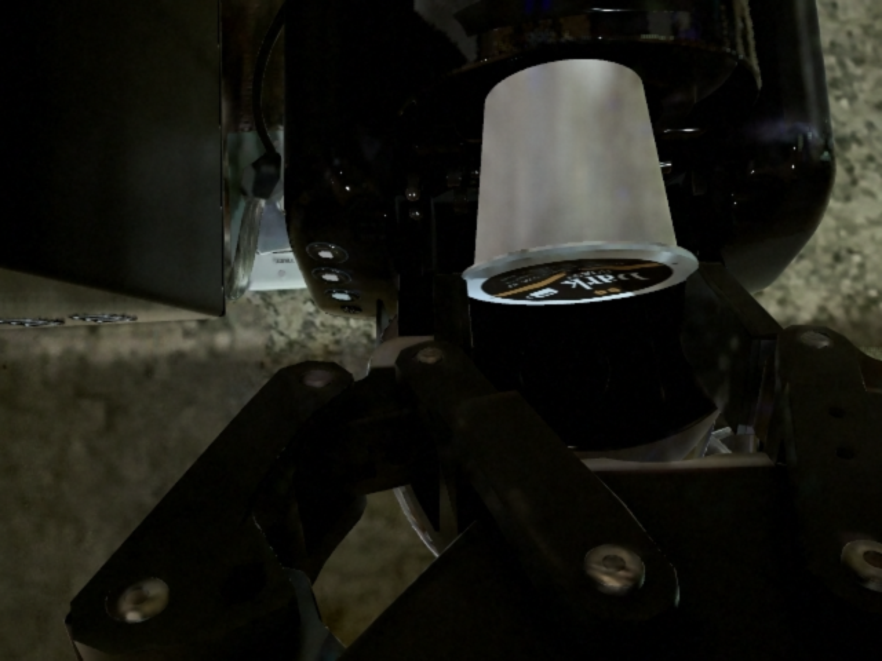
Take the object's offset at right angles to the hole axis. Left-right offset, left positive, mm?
2.0 mm
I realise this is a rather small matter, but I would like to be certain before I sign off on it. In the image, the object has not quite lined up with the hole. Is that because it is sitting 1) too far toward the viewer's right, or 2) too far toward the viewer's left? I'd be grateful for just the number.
2
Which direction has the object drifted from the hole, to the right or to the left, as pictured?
It has drifted to the left.
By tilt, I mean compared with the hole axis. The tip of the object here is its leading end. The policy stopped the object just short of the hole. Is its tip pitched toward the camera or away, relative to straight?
Its tip is pitched away from the camera.
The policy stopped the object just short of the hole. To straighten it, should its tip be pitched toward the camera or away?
Its tip should be pitched toward the camera.
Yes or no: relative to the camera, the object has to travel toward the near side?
No
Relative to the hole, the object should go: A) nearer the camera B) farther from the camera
B
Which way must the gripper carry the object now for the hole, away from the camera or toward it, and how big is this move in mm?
Away from the camera, 29.5 mm.
